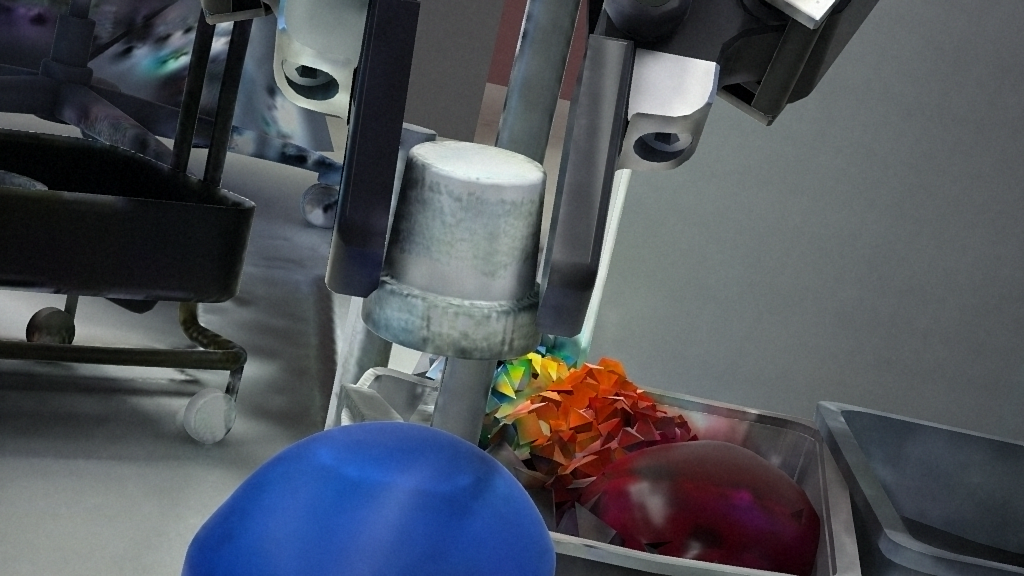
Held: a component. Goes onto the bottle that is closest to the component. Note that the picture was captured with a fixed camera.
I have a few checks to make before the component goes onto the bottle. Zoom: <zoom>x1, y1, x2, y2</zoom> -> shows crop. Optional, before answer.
<zoom>290, 100, 750, 560</zoom>
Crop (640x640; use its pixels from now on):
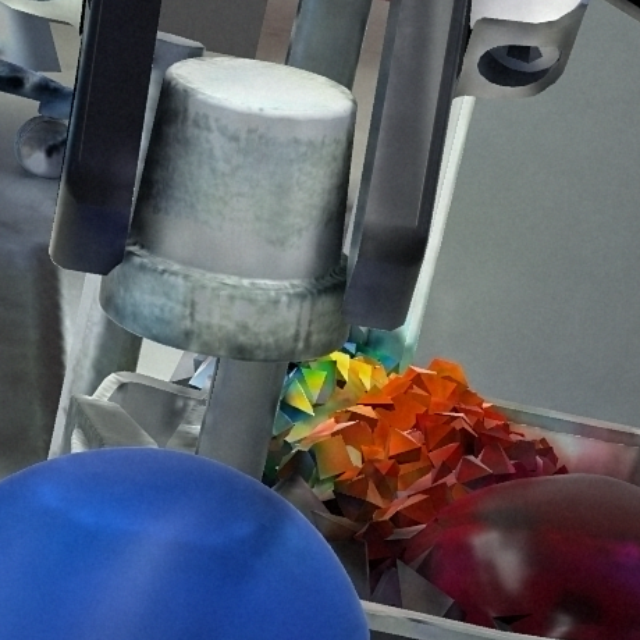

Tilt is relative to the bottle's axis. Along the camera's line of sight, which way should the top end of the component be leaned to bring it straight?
Away from the camera

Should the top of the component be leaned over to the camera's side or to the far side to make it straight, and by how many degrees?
To the far side, 8 degrees.
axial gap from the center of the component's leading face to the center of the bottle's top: 16 mm
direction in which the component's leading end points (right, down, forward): [-0.16, 0.94, 0.29]
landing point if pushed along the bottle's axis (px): [189, 470]
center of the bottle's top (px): [181, 458]

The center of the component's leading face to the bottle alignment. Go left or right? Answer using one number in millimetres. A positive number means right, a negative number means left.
-1

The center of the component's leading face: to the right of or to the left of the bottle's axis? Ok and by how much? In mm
1 mm right

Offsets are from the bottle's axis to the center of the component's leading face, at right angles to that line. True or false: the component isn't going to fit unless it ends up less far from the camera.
False
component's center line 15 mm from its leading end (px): [246, 178]

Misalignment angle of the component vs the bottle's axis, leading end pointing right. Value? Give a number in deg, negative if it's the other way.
3

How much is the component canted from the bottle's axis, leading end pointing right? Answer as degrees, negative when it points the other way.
3
